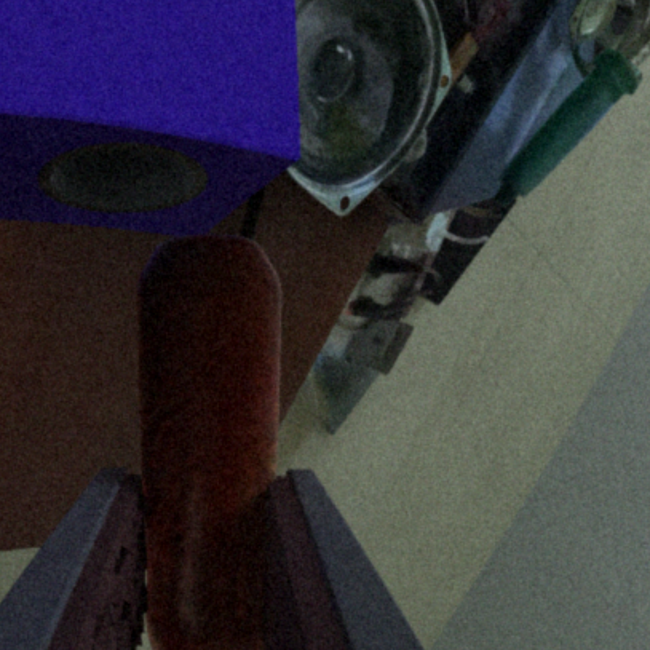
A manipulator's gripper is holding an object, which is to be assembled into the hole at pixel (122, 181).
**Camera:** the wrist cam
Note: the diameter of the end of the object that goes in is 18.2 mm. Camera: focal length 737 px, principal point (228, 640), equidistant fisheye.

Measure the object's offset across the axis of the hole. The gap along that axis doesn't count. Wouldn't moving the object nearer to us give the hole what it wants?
No

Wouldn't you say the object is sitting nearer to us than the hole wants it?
Yes

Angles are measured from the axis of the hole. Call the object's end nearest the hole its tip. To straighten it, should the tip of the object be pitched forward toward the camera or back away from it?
The tip should be pitched back away from the camera.

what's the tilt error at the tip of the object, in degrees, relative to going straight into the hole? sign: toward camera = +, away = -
+12°

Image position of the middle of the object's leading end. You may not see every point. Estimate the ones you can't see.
(209, 239)

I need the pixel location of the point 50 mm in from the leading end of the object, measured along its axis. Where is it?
(204, 614)

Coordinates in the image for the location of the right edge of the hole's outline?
(195, 181)

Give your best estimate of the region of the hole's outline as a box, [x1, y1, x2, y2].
[50, 148, 194, 208]

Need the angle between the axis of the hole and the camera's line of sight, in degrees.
64 degrees

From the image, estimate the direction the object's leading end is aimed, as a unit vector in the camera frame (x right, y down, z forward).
[0.02, -0.93, -0.36]

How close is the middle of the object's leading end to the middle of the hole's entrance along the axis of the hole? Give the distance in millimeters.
16 mm

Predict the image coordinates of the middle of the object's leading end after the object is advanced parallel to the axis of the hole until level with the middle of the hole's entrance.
(210, 135)

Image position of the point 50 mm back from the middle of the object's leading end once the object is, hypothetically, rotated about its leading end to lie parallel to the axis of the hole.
(208, 634)

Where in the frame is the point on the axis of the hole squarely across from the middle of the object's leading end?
(119, 275)
